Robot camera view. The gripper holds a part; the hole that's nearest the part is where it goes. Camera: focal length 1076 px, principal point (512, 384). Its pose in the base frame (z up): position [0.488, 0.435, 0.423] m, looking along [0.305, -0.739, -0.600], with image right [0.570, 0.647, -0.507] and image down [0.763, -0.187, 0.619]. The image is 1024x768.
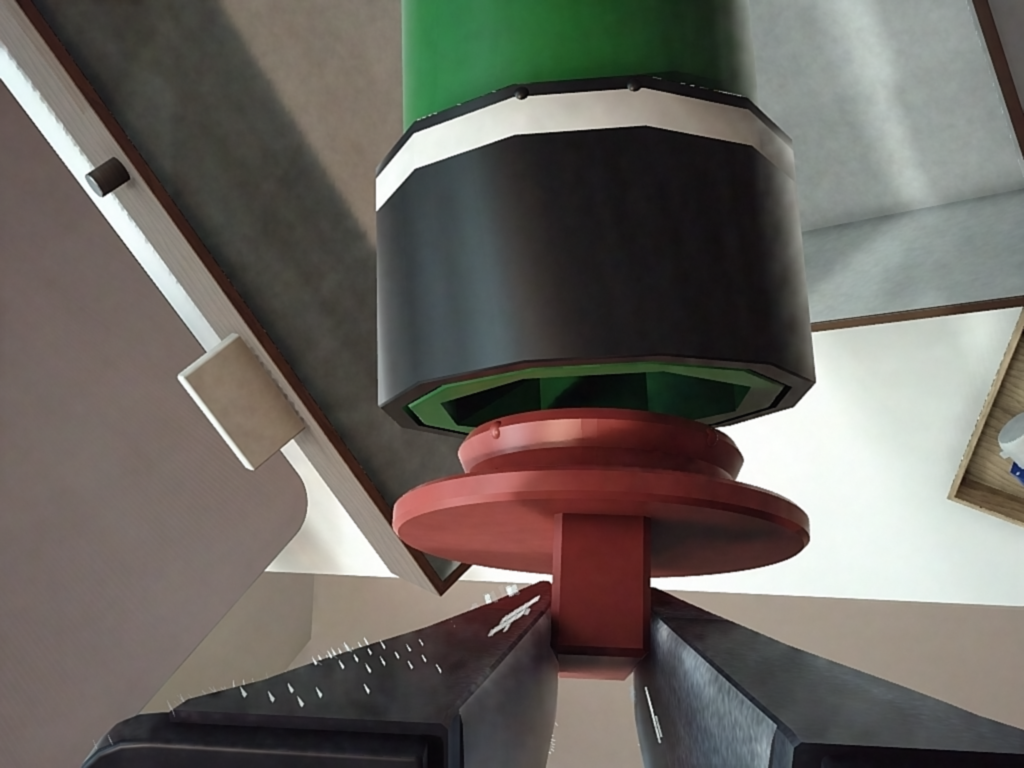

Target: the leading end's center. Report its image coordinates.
(599, 449)

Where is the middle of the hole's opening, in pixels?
(594, 407)

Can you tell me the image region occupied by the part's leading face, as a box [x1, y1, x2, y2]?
[460, 405, 741, 483]

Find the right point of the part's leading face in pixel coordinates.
(744, 452)

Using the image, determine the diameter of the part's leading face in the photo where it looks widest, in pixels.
280 px

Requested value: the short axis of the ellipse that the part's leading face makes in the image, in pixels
78 px

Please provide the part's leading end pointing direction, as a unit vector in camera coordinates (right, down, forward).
[0.05, -0.94, 0.33]

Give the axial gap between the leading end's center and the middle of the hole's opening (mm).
6 mm

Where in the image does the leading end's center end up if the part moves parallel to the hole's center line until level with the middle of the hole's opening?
(597, 410)

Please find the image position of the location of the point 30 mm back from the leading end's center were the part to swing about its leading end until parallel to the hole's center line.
(611, 662)

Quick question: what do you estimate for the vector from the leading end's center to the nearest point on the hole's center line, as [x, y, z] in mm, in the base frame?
[-1.5, 1.4, 1.5]

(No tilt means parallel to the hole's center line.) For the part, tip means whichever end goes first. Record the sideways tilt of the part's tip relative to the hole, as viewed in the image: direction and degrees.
Right, 4.2°

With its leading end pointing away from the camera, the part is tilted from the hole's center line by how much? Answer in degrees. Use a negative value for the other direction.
7.2

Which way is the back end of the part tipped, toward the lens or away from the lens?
Toward the lens

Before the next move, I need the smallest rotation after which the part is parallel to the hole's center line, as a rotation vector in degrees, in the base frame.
[1, 8, -1]
